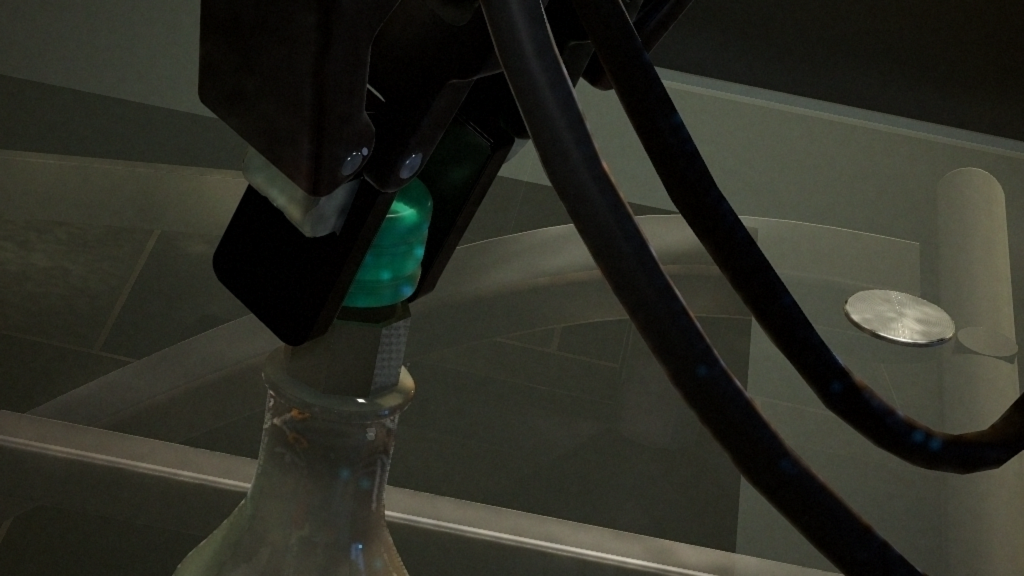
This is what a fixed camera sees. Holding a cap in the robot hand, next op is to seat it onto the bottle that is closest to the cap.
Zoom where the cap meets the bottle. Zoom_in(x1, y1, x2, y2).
zoom_in(210, 140, 460, 390)
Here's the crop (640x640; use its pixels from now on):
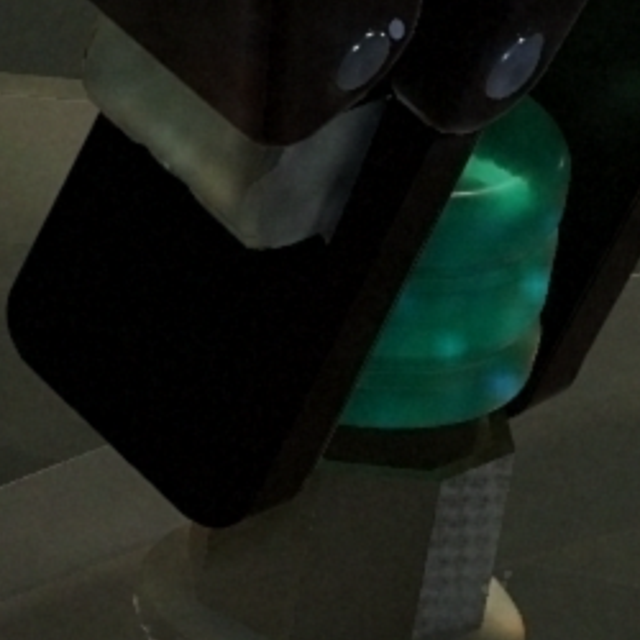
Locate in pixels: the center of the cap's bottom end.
(339, 338)
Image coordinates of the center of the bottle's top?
(366, 408)
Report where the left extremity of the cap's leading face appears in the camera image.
(147, 300)
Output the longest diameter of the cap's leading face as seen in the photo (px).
388 px
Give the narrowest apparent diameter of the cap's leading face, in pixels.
171 px
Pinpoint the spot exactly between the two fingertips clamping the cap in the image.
(298, 378)
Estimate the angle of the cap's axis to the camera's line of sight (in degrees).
64°
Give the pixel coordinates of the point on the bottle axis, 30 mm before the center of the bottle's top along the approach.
(440, 3)
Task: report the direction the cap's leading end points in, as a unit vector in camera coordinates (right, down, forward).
[-0.20, 0.88, 0.44]
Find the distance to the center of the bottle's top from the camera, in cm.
65.1 cm
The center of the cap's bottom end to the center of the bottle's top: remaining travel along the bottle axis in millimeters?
5.7 mm
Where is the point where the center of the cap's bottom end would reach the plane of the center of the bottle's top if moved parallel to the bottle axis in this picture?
(325, 415)
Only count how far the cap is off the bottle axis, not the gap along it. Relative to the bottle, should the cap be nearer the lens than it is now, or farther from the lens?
Farther
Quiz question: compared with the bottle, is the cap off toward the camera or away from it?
Toward it
